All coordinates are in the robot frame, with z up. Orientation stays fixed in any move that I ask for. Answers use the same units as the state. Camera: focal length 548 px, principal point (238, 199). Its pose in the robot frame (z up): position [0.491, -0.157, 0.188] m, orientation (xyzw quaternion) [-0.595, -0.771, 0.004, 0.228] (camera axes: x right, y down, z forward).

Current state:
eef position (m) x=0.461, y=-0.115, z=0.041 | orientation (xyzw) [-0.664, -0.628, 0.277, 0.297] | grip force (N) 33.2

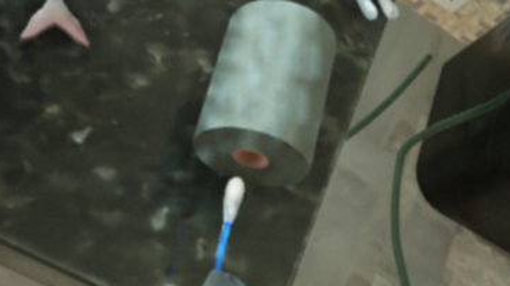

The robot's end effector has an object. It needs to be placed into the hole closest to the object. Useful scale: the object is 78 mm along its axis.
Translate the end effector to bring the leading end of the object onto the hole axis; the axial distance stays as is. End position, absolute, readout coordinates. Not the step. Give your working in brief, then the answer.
Now at x=0.461, y=-0.115, z=0.041
Move by x=0.000, y=0.001, z=0.005
x: 0.461 + 0.000 = 0.461
y: -0.115 + 0.001 = -0.114
z: 0.041 + 0.005 = 0.046
So: x=0.461, y=-0.114, z=0.046
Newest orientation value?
[-0.664, -0.628, 0.277, 0.297]
